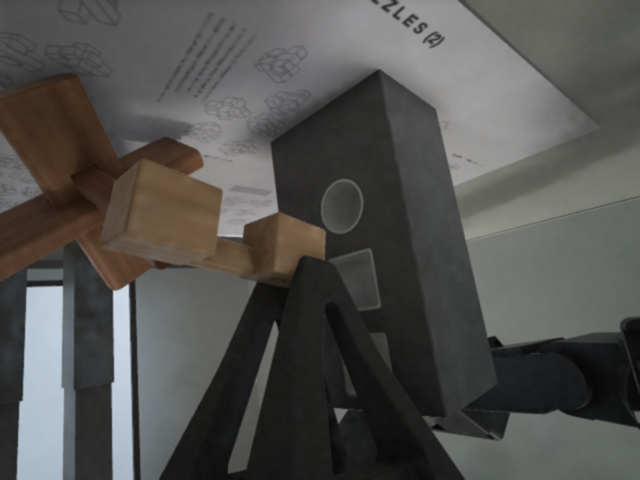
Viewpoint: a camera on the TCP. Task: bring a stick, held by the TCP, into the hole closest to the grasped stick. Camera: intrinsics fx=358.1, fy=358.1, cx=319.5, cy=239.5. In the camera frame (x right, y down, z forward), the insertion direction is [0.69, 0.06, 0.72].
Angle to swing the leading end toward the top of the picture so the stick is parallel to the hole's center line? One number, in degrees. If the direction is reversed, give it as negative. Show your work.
Leading end at [306, 259]
50 mm back along its center line: [168, 218]
If it were straight, that would be at [164, 256]
The difference has a component of 38.0 px toward the top of the picture
At about 3.91 px/mm, that's 38.0 / 3.91 = 9.7 mm
Its rear end leans asin(9.7 / 50) = 11° that way, so its leading end points toward the bottom of the picture
Answer: 11

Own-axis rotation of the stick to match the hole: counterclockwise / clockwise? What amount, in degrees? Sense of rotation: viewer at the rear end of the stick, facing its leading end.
3 degrees counterclockwise

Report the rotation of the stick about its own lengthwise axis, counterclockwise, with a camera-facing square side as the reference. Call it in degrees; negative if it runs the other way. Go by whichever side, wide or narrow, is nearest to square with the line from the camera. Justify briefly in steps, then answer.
Across its leading end, its midline runs from [305, 286] to [307, 234]
Square to the camera, that would run from [299, 285] to [314, 234]
So it's rolled about 20° counterclockwise
Answer: 20

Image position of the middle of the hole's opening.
[352, 282]

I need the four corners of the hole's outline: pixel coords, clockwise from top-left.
[329, 261], [369, 250], [378, 305], [336, 311]

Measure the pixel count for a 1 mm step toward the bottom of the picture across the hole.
2.5

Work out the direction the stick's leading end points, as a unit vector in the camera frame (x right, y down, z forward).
[0.69, 0.25, 0.68]

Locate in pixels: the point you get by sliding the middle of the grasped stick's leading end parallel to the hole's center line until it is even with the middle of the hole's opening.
[354, 261]
